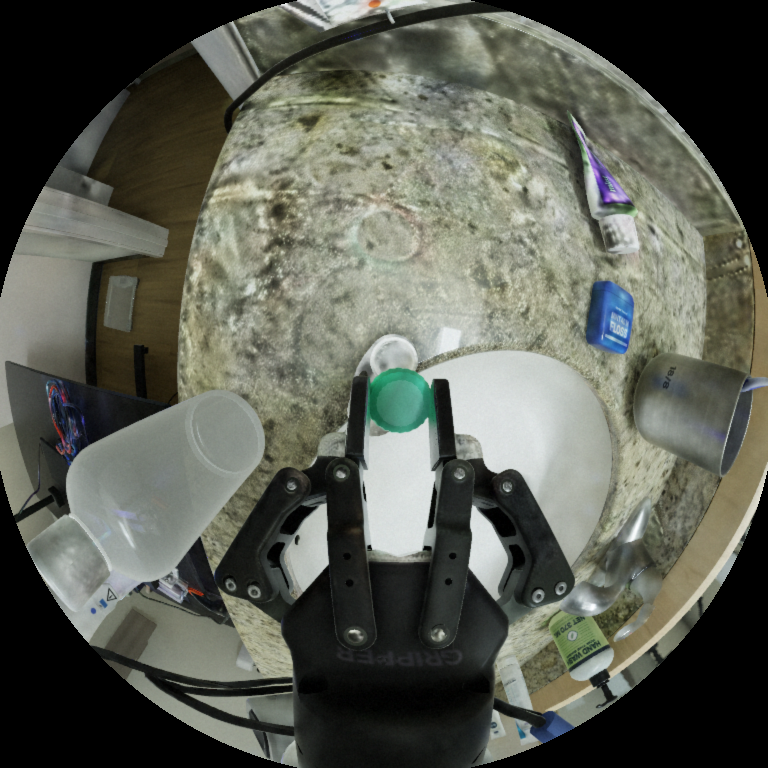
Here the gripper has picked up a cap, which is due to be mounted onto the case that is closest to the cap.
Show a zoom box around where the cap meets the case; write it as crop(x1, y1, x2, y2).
crop(300, 290, 480, 470)
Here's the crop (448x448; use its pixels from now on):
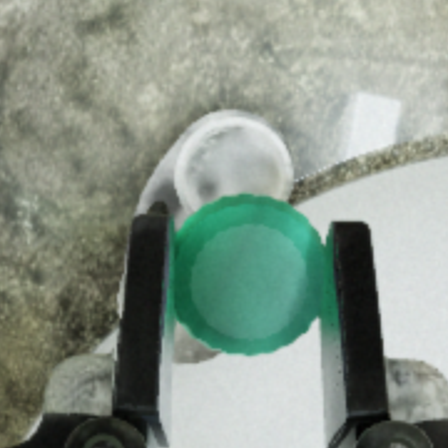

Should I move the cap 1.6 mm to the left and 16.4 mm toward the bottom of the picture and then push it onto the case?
Not yet. That move goes the wrong way. Tilt the cap's back end 3 degrees toward the bottom of the picture, pivoting on its leading end. Shift the cap 1.6 mm to the left and 16.4 mm toward the top of the picture. Then push it straight on.

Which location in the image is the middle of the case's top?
(233, 176)

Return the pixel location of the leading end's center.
(246, 272)

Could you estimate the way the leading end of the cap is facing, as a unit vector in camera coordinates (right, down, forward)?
[0.00, -0.14, 0.99]

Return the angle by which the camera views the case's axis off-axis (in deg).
7 degrees

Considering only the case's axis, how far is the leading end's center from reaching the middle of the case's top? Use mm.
Can't tell exactly when looking along the axis: probably 10 to 27 mm. A look from the side would help.

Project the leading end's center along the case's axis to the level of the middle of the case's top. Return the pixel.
(240, 246)

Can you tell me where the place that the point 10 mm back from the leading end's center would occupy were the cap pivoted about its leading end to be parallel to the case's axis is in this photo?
(249, 285)
